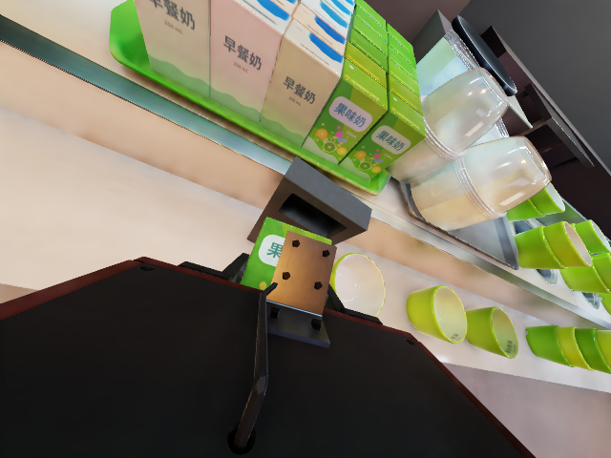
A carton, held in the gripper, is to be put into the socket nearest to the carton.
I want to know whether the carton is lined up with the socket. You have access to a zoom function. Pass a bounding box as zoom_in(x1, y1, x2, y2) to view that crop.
zoom_in(240, 180, 370, 310)
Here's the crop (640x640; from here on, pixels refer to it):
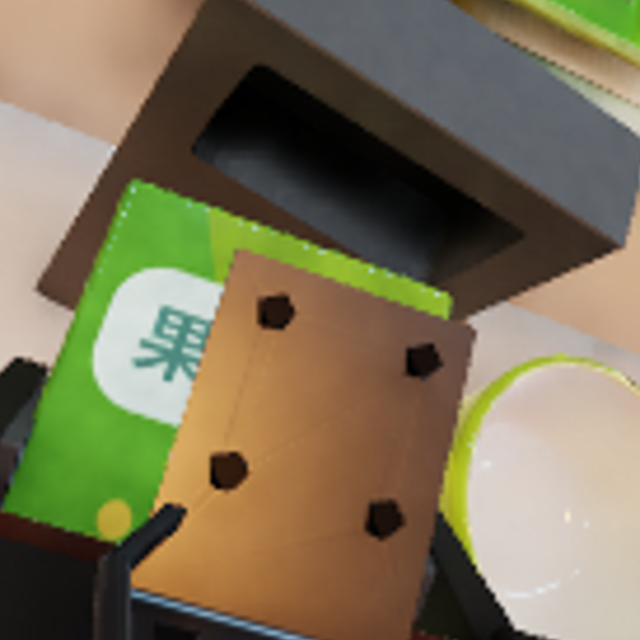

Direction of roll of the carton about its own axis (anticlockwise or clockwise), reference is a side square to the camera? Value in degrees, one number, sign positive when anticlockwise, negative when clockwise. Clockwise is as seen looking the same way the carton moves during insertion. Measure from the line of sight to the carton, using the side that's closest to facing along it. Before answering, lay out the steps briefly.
Across its leading end, its midline runs from [120, 224] to [415, 328]
Square to the camera, that would run from [119, 232] to [420, 322]
So it's rolled about 7° clockwise
So: -7

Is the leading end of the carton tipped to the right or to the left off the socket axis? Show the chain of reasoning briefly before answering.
Leading end at [271, 277]
10 mm back along its center line: [258, 320]
If it were straight, that would be at [252, 319]
The difference has a component of 5.9 px to the right
At about 4.99 px/mm, that's 5.9 / 4.99 = 1.2 mm
Its back end leans asin(1.2 / 10) = 7° that way, so its leading end points to the left
So: left

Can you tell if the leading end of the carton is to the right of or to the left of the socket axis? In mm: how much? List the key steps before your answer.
Leading end at [271, 277], socket at [350, 191]
Gap along the axis ≈ 25.5 mm
Pushed straight in, it lands at [314, 181]
Its miss has a component of 37.2 px to the left
Scale that way ≈ 4.58 px/mm
Offset = 37.2 / 4.58 = 8.1 mm
So: 8.1 mm left

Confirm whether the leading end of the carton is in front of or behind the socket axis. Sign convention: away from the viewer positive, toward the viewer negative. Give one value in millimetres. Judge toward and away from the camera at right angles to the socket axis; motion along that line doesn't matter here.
2.2

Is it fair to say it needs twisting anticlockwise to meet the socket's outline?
No

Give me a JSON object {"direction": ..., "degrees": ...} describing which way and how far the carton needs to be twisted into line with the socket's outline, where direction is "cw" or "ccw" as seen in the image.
{"direction": "cw", "degrees": 10}
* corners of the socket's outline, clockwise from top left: [255, 58], [531, 236], [423, 293], [186, 150]
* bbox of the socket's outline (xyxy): [186, 58, 531, 293]
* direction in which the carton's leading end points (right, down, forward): [0.23, -0.84, 0.49]
